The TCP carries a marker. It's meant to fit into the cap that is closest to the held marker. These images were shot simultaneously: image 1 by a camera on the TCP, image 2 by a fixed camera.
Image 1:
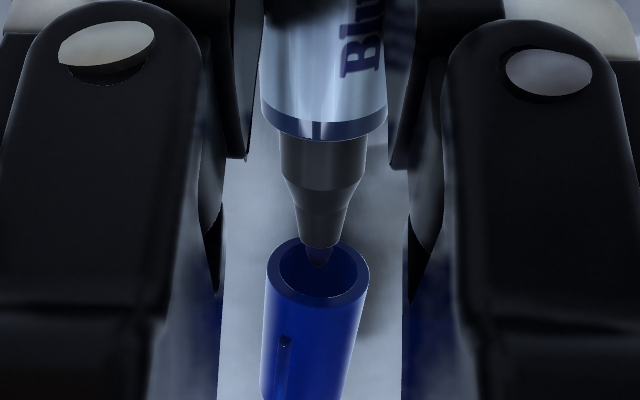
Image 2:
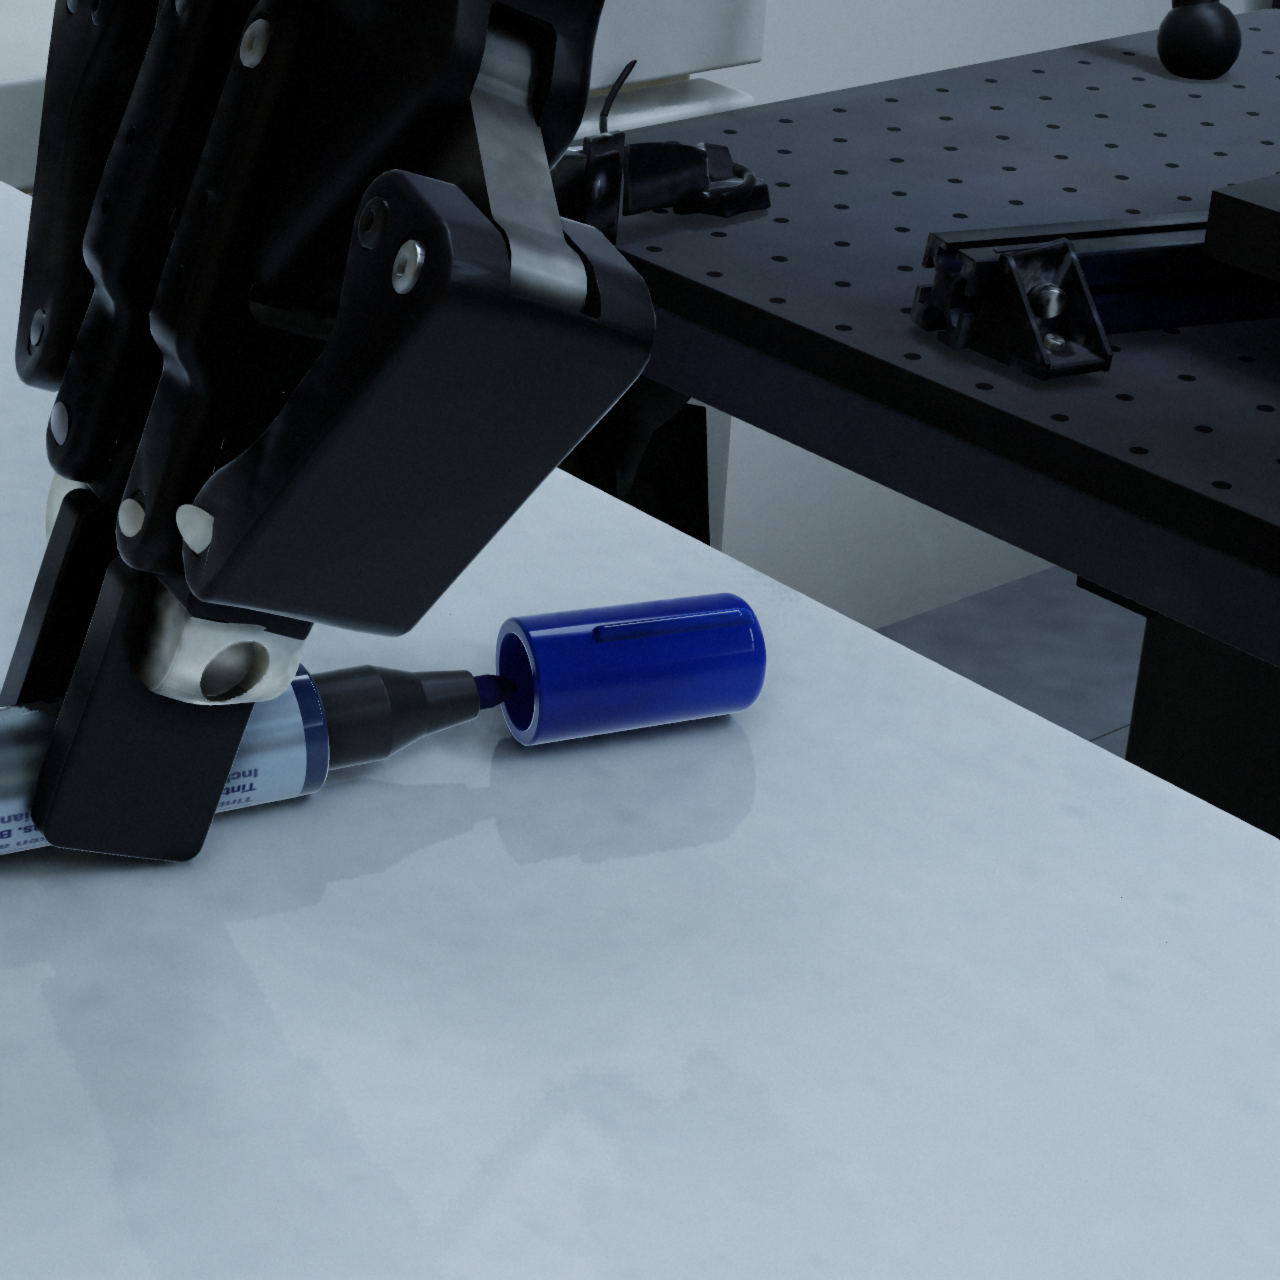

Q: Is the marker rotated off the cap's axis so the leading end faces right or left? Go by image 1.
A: right
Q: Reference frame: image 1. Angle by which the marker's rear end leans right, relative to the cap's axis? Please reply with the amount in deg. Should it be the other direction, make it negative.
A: -5
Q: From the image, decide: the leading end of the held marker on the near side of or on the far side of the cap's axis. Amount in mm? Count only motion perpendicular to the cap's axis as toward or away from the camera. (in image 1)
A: far side, 0.6 mm
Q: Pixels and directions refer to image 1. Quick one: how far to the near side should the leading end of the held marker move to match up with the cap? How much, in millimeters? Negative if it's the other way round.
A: 0.6
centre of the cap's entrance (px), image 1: [318, 268]
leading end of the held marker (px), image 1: [318, 265]
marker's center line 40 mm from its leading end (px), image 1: [326, 49]
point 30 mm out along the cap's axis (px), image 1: [341, 118]
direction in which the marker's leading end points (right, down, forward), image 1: [-0.03, 0.79, 0.61]
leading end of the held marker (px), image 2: [516, 686]
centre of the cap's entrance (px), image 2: [516, 681]
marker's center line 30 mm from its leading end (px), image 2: [310, 723]
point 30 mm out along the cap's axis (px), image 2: [305, 710]
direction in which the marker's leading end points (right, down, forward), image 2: [0.89, -0.16, 0.44]
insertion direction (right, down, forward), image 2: [0.92, -0.12, 0.37]
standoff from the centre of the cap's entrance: 0.1 mm
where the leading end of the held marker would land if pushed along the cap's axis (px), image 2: [516, 685]
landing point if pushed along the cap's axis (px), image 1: [318, 266]
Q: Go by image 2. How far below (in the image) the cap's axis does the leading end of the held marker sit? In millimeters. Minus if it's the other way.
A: 0.6
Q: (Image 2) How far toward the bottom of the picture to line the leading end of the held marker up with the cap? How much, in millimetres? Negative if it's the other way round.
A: -0.6
